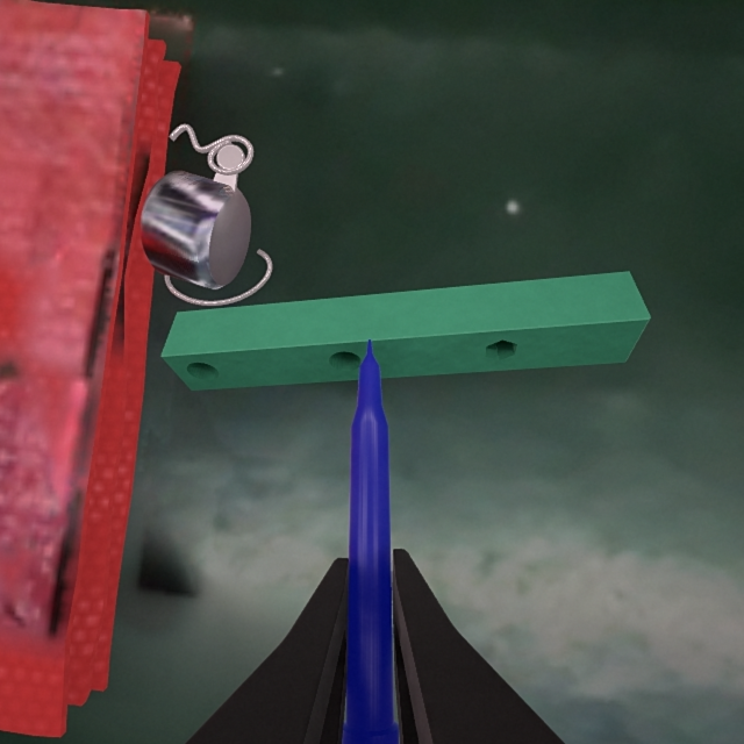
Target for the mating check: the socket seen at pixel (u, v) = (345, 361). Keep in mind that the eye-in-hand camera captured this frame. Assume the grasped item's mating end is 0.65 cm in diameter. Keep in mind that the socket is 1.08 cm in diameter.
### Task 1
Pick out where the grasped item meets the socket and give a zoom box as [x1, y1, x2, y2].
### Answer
[300, 240, 530, 470]
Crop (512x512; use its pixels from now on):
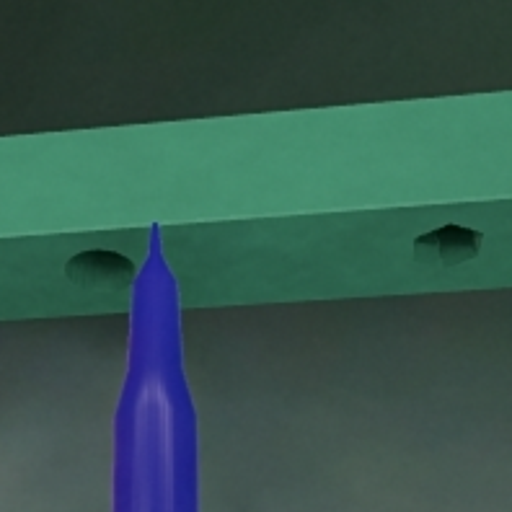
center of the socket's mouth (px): [100, 271]
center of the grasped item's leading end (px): [155, 223]
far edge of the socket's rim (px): [100, 292]
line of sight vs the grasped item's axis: 63°
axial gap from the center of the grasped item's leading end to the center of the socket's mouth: 4 mm
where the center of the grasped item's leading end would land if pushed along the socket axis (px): [155, 203]
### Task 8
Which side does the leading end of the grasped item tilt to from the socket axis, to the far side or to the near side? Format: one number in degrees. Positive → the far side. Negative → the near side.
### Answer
-12
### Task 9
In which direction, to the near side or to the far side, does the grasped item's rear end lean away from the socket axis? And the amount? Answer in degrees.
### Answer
far side, 12°
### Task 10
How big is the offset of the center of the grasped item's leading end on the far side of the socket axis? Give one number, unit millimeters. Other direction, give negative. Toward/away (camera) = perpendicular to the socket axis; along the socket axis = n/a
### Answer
-16
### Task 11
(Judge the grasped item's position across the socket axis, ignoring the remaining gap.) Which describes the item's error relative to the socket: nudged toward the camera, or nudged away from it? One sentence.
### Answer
It's nudged toward the camera.
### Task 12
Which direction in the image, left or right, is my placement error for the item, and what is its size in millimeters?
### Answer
Right, 7 mm
